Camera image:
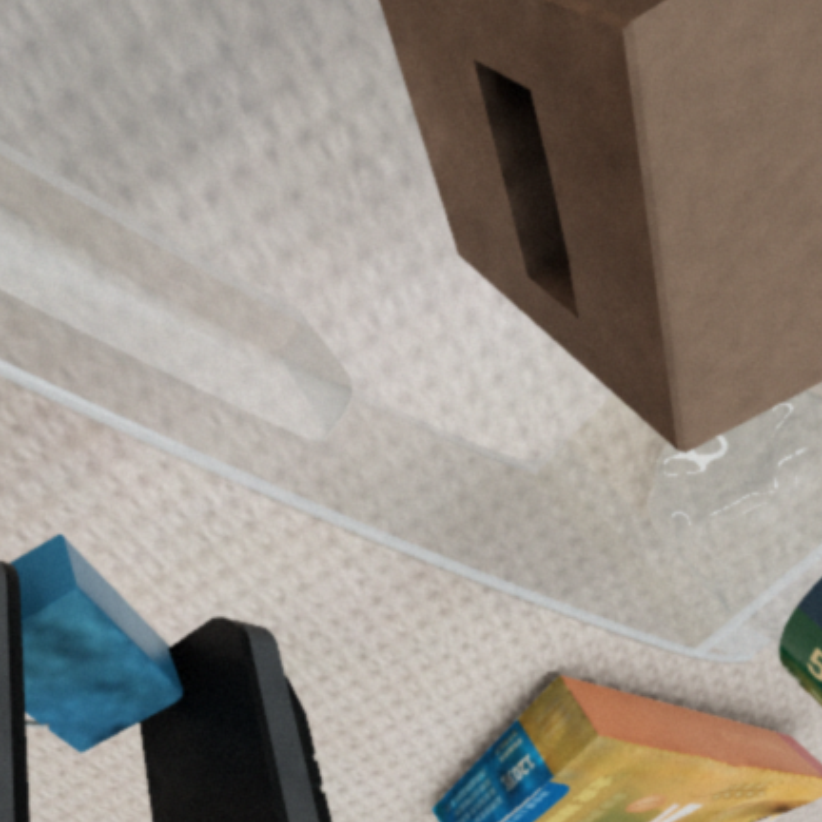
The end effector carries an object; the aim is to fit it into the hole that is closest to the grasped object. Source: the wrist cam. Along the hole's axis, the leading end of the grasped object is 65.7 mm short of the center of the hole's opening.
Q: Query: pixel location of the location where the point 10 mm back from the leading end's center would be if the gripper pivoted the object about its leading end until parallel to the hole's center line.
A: [61, 656]
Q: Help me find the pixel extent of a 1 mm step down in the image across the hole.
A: 8.6
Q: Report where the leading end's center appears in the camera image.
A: [128, 619]
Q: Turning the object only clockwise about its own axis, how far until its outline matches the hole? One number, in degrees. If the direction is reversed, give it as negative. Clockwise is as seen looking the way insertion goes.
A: -4
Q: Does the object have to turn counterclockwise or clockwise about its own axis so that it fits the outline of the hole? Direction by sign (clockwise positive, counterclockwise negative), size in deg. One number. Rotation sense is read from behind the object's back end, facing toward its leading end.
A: -4
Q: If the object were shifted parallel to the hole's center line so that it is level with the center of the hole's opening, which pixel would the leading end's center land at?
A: [632, 341]
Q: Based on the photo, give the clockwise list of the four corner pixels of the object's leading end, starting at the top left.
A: [61, 531], [168, 642], [187, 696], [77, 589]
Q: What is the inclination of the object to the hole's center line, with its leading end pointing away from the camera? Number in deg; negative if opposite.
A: 1
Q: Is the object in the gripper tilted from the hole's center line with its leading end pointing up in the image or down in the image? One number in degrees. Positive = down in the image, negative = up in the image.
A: 0
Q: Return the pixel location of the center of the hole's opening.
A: [530, 197]
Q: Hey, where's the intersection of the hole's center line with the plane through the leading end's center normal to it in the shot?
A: [58, 477]
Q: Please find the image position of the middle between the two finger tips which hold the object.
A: [87, 667]
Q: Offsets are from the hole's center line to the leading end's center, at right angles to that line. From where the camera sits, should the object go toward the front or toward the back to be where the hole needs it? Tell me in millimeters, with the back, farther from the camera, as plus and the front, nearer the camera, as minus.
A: +5.1 mm
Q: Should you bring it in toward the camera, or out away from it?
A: Out away from it
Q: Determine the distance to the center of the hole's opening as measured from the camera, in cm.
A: 12.0 cm
